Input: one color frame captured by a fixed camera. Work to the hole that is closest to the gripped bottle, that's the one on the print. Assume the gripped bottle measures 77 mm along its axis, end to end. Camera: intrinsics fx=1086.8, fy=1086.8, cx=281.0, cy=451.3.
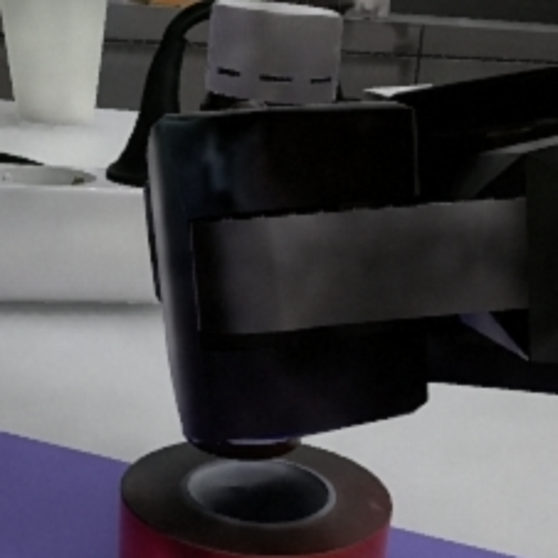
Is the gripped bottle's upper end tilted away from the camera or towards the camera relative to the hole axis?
towards
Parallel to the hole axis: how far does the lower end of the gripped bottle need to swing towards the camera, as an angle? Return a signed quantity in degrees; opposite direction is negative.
2.7
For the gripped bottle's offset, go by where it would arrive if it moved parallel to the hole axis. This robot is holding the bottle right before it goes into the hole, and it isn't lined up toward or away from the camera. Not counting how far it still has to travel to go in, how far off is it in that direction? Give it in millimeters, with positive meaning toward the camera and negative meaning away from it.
-6 mm
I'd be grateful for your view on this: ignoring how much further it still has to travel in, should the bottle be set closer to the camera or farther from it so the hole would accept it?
closer
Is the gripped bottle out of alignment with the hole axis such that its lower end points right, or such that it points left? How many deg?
left, 0.7 degrees
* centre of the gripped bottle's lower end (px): (241, 436)
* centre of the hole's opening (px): (260, 489)
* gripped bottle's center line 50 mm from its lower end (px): (263, 174)
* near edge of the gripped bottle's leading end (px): (238, 463)
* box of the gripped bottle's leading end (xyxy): [181, 411, 301, 464]
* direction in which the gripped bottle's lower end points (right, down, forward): [-0.09, 0.89, 0.44]
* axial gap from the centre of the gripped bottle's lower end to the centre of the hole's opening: 8 mm
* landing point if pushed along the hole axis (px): (238, 475)
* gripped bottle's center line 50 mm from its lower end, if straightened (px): (260, 171)
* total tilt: 2.8 degrees
